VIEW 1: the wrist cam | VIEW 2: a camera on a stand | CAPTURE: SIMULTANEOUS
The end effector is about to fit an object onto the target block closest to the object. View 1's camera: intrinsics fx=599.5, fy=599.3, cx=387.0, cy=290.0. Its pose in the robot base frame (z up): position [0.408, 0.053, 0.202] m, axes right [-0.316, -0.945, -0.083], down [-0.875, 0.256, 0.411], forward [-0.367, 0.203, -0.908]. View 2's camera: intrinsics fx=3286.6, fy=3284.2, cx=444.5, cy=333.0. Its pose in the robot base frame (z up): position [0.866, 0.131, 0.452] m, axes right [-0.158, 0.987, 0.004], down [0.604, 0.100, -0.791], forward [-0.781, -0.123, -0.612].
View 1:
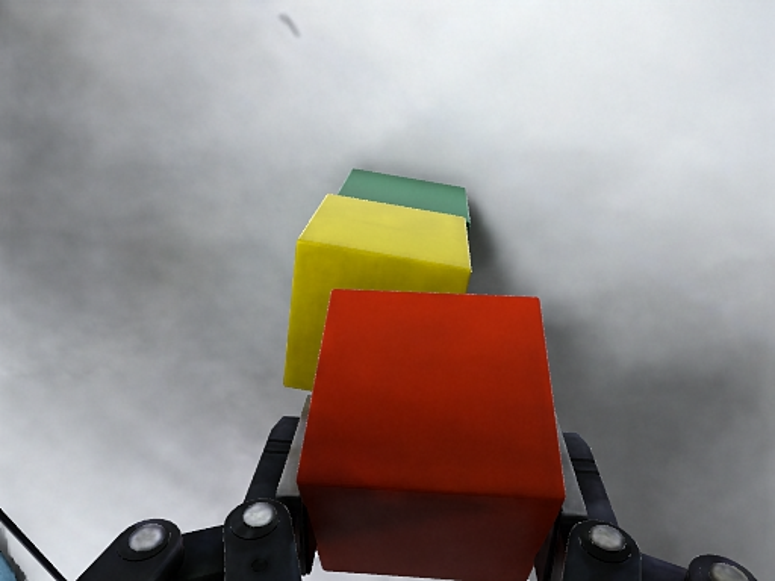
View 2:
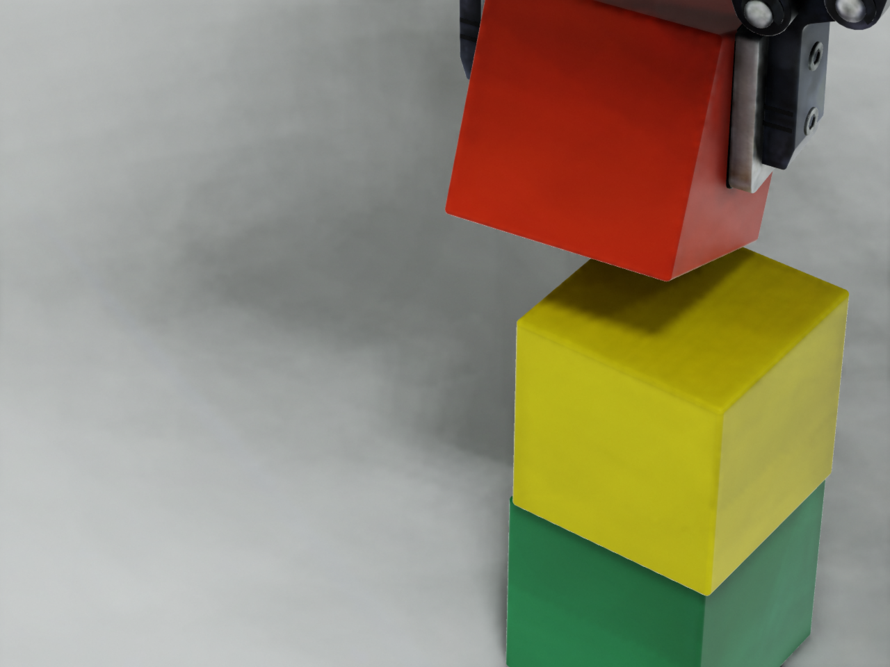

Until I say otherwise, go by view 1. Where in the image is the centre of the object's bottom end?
(431, 353)
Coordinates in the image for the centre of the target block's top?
(371, 332)
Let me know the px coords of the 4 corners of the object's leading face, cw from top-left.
(331, 286), (540, 295), (512, 407), (345, 399)
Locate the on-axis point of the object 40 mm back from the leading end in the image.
(426, 499)
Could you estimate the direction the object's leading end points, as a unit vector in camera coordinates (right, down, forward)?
[0.07, -0.73, 0.68]
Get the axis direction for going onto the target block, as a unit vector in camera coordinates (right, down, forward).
[0.08, -0.41, 0.91]
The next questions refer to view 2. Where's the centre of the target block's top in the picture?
(684, 304)
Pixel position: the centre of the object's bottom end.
(603, 228)
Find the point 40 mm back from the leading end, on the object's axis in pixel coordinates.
(642, 36)
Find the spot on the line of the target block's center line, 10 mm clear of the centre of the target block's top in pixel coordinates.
(686, 265)
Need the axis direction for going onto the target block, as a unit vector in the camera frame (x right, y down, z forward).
[0.00, 0.79, 0.61]
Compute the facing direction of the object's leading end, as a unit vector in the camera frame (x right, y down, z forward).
[-0.18, 0.94, 0.29]
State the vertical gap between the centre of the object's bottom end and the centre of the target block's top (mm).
15 mm
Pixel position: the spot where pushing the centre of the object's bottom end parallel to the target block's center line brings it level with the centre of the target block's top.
(600, 286)
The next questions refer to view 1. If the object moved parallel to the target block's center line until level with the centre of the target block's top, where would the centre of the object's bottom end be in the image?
(432, 327)
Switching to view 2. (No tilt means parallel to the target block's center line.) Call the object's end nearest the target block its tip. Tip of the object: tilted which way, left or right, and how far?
9° to the left
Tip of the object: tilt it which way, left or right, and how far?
9° to the right
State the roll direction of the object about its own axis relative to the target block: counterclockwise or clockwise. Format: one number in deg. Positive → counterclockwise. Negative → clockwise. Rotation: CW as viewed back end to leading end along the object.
+8
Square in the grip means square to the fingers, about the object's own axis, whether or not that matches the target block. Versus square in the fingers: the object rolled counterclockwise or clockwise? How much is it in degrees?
Counterclockwise, 1°
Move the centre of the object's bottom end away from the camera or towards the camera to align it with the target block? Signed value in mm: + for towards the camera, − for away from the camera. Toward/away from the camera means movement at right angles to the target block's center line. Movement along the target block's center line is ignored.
+5
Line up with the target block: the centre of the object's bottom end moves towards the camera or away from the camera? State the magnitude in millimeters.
Towards, 5 mm
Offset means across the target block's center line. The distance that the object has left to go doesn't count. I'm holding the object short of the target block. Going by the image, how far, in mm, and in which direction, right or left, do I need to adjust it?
17 mm, right
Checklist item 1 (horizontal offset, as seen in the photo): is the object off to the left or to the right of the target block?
Left
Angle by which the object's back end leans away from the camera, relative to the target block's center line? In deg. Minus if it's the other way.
+21
